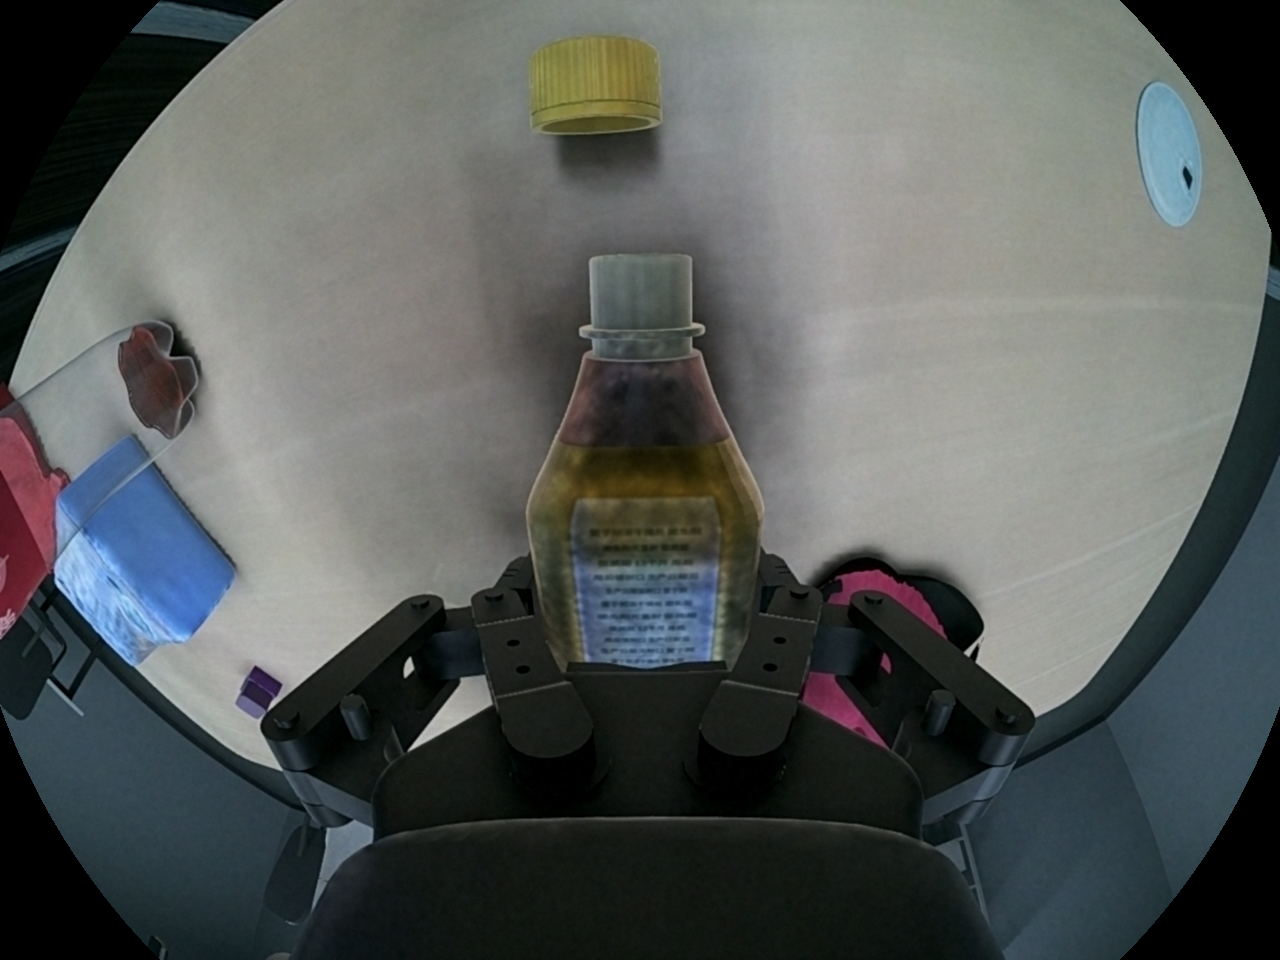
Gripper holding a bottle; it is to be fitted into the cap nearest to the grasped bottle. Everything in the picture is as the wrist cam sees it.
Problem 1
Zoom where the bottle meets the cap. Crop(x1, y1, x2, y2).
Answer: crop(300, 0, 830, 530)
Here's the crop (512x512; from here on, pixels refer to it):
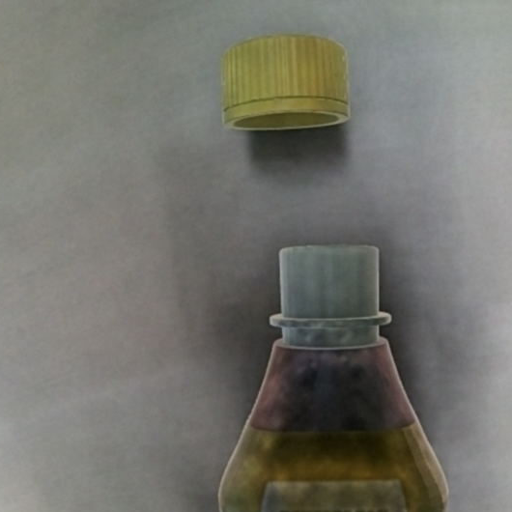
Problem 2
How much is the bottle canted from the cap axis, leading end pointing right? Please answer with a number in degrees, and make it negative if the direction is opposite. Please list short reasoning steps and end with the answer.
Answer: Leading end at (328, 247)
50 mm back along its center line: (332, 427)
If it were straight, that would be at (333, 414)
The difference has a component of 2.2 px left
At about 3.4 px/mm, that's 2.2 / 3.4 = 0.6 mm
Its rear end leans asin(0.6 / 50) = 1° that way, so its leading end points right
=> 1
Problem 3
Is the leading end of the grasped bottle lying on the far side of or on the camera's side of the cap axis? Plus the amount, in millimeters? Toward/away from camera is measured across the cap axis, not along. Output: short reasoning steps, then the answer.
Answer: Leading end at (328, 247), cap at (286, 120)
Gap along the axis ≈ 34.2 mm
Pushed straight in, it lands at (325, 120)
Its miss has a component of 1.3 px away from the camera
Scale that way ≈ 0.58 px/mm
Offset = 1.3 / 0.58 = 2.2 mm
=> far side, 2.2 mm
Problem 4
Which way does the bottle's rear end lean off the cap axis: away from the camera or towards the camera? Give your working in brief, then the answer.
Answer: Leading end at (328, 247)
50 mm back along its center line: (332, 427)
If it were straight, that would be at (333, 414)
The difference has a component of 15.4 px towards the camera
At about 1.67 px/mm, that's 15.4 / 1.67 = 9.2 mm
Its rear end leans asin(9.2 / 50) = 11° that way, so its leading end points away from the camera
=> towards
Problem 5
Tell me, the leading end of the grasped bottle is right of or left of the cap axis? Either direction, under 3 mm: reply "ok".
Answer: right
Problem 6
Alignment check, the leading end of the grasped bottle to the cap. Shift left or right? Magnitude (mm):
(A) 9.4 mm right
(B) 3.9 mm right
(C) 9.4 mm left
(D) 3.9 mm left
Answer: C
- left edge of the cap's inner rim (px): (233, 125)
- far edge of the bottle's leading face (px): (327, 250)
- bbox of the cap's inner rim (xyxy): [233, 112, 339, 128]
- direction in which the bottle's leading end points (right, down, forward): [-0.02, -0.91, -0.41]
